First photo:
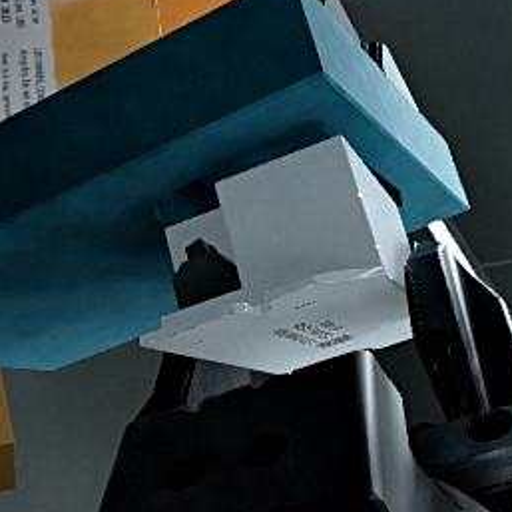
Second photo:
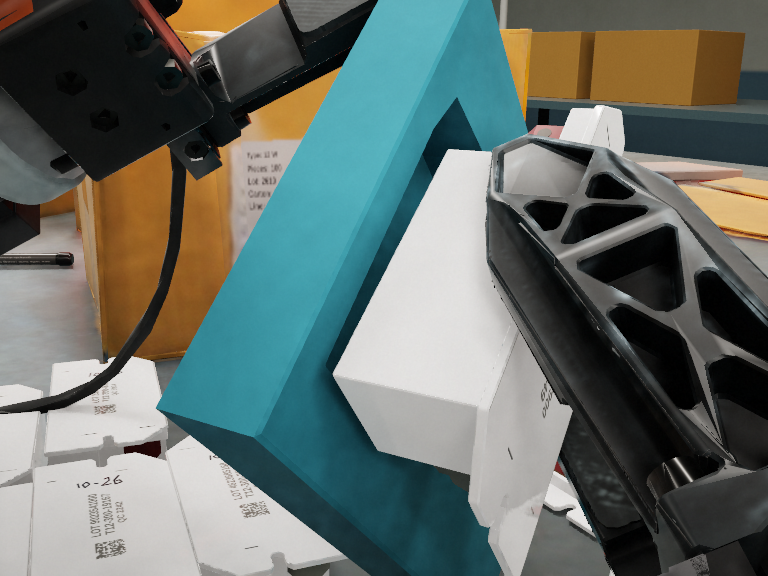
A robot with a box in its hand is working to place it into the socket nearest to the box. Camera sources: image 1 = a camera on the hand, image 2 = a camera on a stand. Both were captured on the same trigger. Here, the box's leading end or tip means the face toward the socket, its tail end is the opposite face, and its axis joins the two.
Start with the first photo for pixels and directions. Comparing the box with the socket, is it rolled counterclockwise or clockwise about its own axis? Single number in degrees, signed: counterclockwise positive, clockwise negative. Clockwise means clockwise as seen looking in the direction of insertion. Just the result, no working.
-6
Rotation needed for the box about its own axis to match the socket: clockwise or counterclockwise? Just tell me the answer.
Counterclockwise
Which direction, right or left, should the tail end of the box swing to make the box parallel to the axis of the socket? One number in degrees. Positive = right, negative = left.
-1
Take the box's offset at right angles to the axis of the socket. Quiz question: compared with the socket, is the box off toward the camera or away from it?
Toward it
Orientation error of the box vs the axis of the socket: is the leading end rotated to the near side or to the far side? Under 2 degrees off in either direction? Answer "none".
none
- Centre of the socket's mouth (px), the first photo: (287, 206)
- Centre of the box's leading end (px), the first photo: (287, 215)
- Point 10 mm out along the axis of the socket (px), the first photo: (300, 250)
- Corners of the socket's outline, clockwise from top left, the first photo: (126, 210), (316, 125), (416, 203), (267, 262)
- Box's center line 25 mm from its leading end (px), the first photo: (322, 330)
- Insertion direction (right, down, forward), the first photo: [-0.25, -0.91, 0.32]
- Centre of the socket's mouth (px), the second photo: (430, 271)
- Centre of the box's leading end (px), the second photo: (435, 295)
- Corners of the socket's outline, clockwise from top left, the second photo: (457, 76), (502, 206), (403, 460), (324, 365)
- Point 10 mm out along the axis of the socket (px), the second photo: (477, 278)
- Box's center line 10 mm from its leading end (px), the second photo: (485, 302)
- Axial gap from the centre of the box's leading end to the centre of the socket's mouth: 3.8 mm
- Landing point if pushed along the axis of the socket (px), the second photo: (417, 292)
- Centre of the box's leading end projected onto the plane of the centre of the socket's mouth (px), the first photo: (282, 198)
